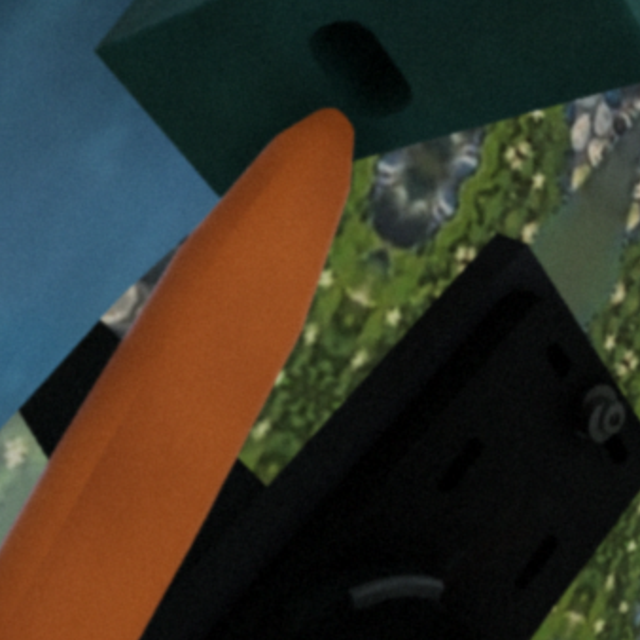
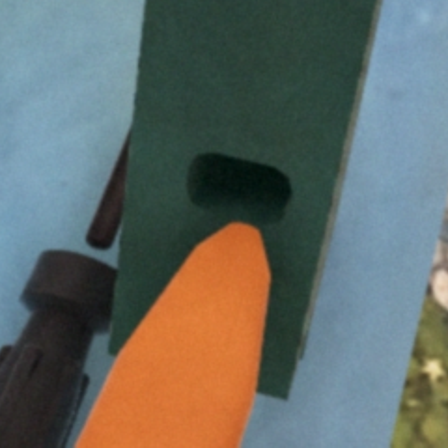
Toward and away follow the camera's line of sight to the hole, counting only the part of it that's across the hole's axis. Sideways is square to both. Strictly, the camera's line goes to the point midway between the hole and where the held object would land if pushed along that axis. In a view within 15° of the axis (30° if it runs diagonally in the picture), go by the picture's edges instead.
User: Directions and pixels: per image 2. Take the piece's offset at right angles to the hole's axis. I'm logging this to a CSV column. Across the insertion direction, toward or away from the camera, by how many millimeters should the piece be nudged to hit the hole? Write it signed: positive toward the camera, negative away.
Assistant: 3.3
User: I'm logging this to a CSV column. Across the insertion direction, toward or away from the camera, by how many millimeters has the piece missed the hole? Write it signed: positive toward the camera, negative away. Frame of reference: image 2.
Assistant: -3.3
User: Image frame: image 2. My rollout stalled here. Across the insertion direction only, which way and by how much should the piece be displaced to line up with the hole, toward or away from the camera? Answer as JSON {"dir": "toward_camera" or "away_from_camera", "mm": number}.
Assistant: {"dir": "toward_camera", "mm": 3.3}
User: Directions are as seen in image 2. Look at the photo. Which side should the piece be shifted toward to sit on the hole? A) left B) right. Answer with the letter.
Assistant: A
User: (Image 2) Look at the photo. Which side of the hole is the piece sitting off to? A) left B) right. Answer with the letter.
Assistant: B
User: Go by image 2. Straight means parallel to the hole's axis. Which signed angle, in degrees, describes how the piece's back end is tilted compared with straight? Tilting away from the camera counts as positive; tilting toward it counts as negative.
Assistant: +5°
